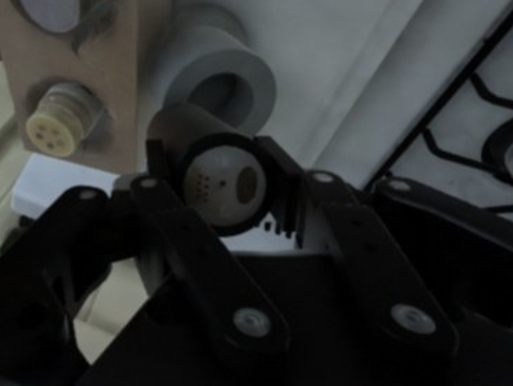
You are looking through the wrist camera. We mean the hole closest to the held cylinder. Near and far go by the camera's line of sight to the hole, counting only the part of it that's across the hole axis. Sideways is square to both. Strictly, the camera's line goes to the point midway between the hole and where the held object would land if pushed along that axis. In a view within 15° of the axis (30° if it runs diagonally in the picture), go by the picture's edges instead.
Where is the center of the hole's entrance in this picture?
[219, 105]

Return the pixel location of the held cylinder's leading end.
[181, 137]

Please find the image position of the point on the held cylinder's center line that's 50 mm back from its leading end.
[198, 158]

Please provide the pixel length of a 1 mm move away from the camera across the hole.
1.4

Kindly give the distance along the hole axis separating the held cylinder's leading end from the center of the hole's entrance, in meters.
0.0126 m

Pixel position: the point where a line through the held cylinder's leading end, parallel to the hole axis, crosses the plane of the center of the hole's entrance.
[176, 126]

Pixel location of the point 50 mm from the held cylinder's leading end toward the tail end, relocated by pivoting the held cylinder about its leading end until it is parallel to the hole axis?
[209, 192]

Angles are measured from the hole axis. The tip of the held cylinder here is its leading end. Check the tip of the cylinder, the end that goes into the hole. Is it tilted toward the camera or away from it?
Away from it

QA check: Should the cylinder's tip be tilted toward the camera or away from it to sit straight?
The tip should be tilted 21° toward the camera.

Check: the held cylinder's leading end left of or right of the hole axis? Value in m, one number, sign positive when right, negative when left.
-0.0290

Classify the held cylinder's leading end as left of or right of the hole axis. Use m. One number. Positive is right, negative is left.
-0.0290
